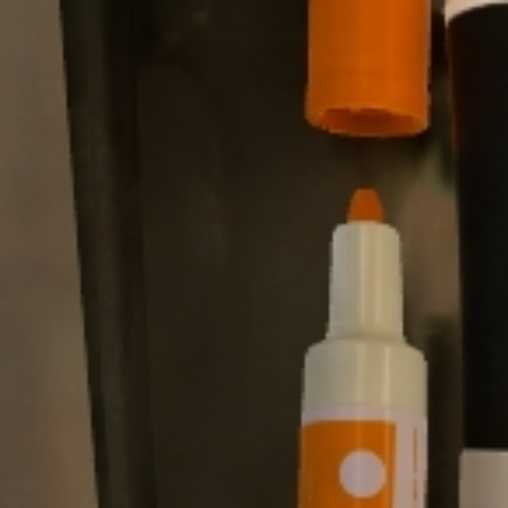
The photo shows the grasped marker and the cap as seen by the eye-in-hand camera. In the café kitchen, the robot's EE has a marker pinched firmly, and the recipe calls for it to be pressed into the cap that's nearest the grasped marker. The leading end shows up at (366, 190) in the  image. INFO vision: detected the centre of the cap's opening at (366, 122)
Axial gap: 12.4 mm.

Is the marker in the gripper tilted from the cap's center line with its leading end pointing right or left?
Left

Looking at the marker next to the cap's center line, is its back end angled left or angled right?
Right

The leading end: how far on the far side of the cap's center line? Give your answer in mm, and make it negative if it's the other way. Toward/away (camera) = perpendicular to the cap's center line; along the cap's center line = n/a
-7.0

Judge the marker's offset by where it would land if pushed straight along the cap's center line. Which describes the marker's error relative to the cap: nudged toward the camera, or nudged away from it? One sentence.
It's nudged toward the camera.

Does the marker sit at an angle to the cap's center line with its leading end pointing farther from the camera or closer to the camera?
Farther

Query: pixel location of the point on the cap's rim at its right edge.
(414, 126)

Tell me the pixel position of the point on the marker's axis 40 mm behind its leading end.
(363, 458)

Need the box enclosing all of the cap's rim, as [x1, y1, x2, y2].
[319, 110, 413, 134]

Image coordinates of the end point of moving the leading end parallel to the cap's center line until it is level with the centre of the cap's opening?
(368, 111)

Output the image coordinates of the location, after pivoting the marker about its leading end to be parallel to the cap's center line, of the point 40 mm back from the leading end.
(352, 460)

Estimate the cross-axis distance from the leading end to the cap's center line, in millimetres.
7.1 mm
